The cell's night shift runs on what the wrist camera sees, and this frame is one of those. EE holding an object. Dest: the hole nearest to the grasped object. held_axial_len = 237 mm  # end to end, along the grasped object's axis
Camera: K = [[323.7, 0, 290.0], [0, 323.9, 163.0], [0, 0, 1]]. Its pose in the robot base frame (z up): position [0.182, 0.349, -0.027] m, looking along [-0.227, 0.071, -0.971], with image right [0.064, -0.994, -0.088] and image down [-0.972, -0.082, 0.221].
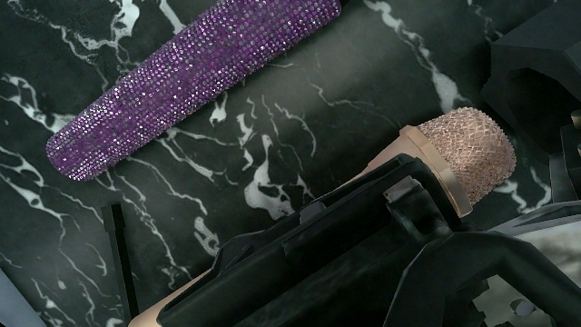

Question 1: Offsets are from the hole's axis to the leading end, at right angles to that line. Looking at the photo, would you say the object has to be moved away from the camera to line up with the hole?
No
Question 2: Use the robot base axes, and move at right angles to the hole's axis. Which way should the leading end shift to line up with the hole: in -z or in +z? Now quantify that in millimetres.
+z, 10.7 mm
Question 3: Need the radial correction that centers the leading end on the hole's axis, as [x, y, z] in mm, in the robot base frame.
[-1.3, -1.1, 10.7]
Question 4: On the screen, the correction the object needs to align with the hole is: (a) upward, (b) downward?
(b) downward
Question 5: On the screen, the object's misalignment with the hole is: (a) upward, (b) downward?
(a) upward
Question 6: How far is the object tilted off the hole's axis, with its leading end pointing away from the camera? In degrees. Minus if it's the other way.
0
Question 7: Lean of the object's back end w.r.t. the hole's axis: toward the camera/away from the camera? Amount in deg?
0°
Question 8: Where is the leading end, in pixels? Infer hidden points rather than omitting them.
[494, 134]
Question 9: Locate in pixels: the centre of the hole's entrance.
[547, 118]
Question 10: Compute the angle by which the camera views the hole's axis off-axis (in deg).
66°
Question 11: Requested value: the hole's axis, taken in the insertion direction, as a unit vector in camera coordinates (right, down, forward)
[0.82, -0.54, -0.20]
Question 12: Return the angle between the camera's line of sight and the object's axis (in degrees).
71°
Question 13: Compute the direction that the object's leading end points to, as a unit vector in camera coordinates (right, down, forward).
[0.82, -0.54, -0.19]
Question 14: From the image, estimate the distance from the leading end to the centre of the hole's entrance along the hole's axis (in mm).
17.4 mm
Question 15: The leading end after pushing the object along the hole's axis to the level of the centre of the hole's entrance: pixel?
[529, 113]
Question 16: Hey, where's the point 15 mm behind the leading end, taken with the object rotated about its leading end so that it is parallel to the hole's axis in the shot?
[465, 151]
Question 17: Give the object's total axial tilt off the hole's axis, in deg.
0°
